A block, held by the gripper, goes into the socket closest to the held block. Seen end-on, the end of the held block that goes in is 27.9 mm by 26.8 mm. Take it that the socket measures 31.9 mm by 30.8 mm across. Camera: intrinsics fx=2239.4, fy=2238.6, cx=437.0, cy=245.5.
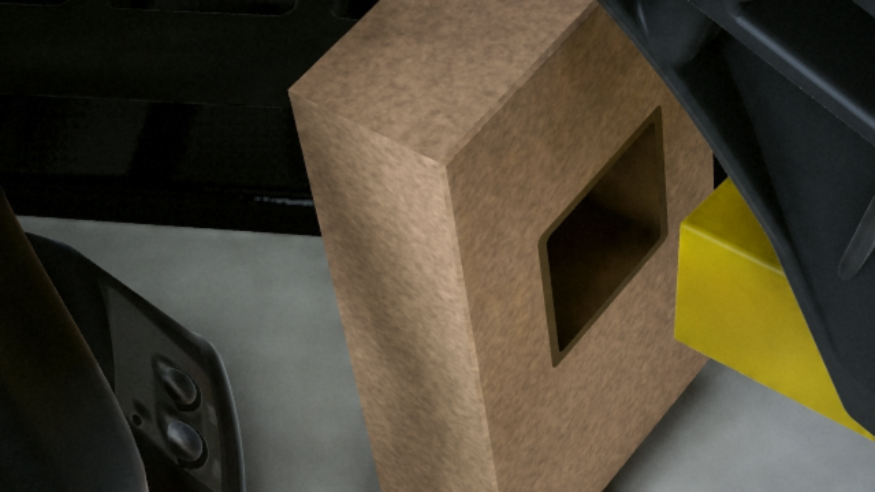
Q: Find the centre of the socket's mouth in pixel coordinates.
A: (606, 238)
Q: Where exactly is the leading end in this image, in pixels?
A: (721, 236)
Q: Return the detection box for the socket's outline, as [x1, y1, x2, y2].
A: [546, 118, 661, 355]
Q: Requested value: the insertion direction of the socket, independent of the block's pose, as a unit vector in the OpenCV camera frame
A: [-0.79, -0.40, 0.46]
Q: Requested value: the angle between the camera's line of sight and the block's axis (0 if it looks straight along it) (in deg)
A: 68°
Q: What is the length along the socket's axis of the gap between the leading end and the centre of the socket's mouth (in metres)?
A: 0.0203 m
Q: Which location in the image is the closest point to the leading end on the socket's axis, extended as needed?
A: (706, 286)
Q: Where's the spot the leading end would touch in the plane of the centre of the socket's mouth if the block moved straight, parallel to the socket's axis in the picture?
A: (619, 188)
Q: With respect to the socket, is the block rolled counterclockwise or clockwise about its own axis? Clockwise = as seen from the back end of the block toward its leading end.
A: clockwise
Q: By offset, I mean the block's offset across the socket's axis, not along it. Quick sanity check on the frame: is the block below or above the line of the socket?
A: Above
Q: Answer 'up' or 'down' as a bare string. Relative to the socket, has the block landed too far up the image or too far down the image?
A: up
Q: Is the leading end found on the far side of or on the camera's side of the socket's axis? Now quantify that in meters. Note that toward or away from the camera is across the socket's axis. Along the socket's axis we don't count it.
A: camera's side, 0.0039 m
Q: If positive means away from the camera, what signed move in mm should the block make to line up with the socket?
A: +3.9 mm
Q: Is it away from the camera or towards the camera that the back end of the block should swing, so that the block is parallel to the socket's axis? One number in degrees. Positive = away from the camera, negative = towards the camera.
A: 1
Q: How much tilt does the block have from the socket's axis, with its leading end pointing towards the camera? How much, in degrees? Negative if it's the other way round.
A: -1
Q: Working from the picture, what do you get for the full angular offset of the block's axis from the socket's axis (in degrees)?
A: 1°
